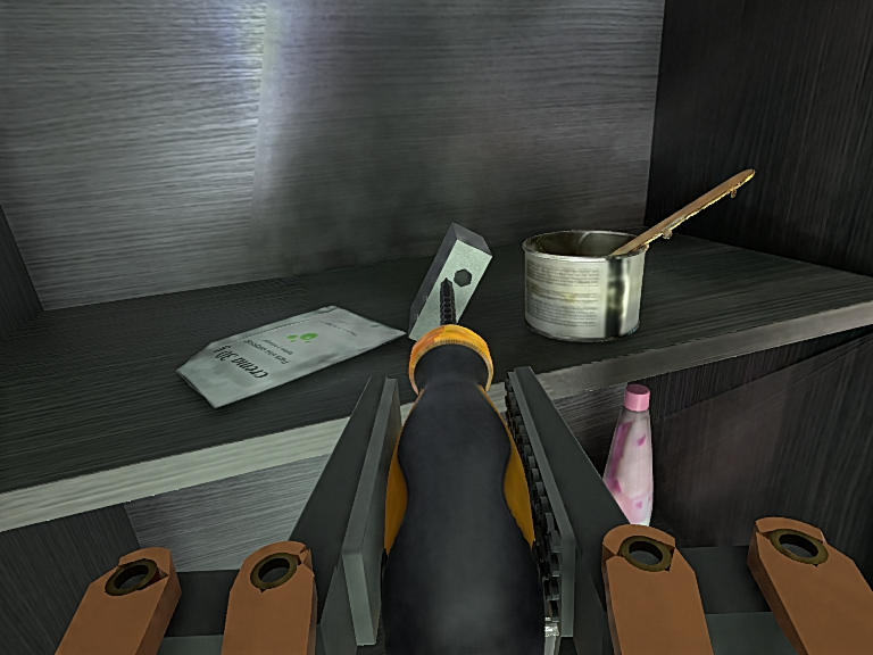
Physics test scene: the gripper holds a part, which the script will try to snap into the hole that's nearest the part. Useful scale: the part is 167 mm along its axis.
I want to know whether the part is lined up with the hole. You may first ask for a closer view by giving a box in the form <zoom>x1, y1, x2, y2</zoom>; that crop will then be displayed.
<zoom>380, 220, 500, 340</zoom>
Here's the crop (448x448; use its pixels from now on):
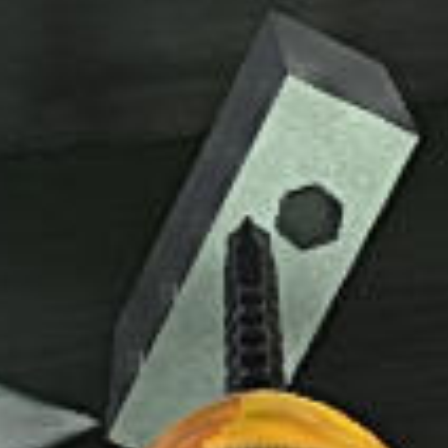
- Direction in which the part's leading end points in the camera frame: [0.00, -0.46, 0.89]
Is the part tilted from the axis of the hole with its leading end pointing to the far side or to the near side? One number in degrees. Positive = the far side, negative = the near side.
-4.5
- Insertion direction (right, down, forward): [-0.02, -0.38, 0.93]
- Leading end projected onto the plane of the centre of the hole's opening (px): [240, 167]
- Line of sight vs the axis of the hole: 16.9°
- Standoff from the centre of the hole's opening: 27 mm
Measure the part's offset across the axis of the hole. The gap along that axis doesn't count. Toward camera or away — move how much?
9 mm away from the camera.
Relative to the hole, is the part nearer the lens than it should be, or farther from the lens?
Nearer
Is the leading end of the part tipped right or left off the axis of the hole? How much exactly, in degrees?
2.0° right
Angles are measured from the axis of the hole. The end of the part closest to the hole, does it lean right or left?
It leans right.
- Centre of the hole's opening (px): [309, 217]
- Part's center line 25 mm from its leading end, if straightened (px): [256, 289]
